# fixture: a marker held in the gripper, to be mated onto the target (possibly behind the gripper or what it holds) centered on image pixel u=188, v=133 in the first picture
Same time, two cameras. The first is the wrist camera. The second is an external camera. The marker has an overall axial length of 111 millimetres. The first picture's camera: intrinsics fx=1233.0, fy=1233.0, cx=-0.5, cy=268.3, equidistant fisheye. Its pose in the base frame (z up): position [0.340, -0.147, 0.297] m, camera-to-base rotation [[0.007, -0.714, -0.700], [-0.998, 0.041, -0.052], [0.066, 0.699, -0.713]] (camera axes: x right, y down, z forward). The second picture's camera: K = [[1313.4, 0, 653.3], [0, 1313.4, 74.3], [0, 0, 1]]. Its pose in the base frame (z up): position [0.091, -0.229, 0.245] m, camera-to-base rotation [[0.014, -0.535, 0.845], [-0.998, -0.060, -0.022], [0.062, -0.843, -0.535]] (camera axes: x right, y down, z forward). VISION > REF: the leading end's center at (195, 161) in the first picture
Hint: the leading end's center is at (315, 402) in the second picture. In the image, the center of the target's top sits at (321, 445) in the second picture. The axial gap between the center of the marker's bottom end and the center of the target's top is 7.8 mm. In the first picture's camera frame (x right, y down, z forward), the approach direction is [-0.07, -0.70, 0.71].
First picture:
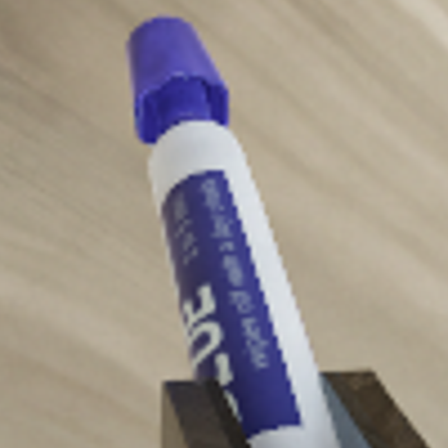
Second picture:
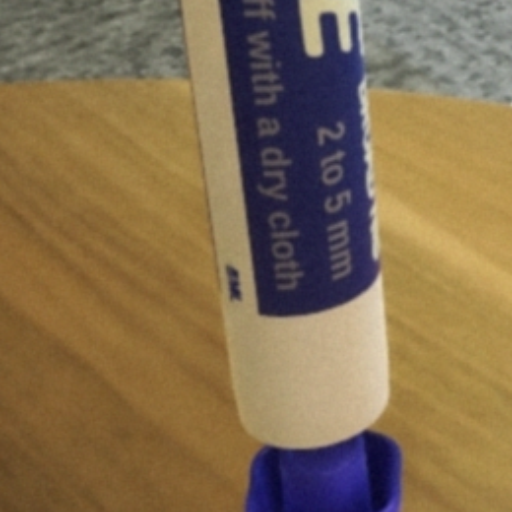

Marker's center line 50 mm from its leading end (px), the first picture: (243, 333)
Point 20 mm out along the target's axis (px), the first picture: (208, 204)
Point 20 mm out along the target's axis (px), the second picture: (308, 322)
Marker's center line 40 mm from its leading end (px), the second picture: (280, 88)
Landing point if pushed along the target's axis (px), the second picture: (320, 448)
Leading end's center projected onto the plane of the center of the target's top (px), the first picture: (187, 134)

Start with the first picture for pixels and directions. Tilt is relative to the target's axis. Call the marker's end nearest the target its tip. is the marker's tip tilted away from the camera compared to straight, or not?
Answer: yes

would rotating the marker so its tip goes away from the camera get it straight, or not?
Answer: no

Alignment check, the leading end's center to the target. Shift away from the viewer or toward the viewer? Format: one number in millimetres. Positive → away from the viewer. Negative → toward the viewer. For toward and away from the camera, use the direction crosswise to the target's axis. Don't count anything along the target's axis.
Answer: -0.3
